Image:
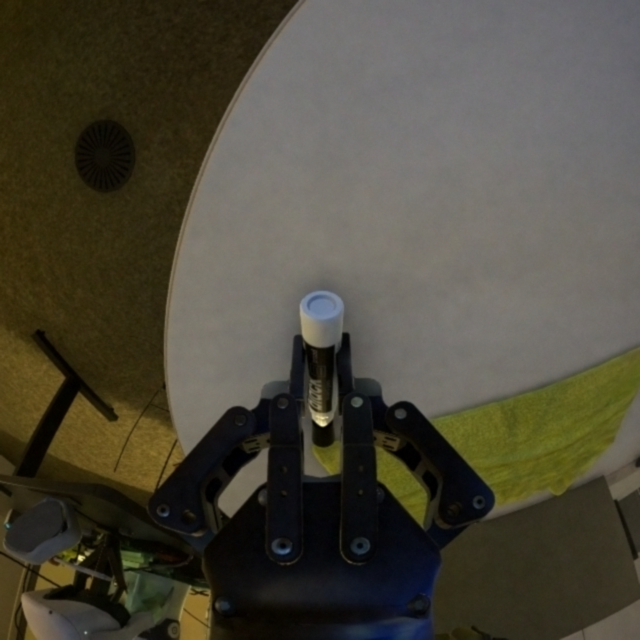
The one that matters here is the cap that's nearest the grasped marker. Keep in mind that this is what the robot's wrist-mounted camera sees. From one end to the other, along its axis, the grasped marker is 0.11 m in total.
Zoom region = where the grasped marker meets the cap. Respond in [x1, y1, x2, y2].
[270, 360, 370, 460]
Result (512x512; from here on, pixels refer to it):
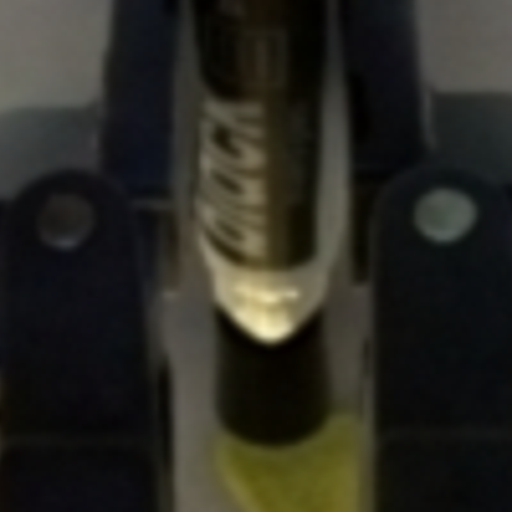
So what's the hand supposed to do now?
Swing the grasped marker's rear end 9° further from the camera, pivoting on its leading end. Move the grasped marker 4.1 mm further from the camera. Then slide it straight in.
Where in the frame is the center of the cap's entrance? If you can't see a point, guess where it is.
(269,311)
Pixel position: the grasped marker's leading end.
(270,312)
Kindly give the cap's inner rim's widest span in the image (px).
107 px
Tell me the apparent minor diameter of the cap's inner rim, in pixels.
86 px
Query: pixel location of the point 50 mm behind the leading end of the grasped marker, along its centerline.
(268,112)
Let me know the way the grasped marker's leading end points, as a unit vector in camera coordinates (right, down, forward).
[0.01, 0.69, 0.73]
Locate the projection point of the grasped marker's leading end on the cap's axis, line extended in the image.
(268,287)
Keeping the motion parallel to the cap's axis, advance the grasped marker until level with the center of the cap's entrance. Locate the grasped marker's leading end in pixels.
(271,335)
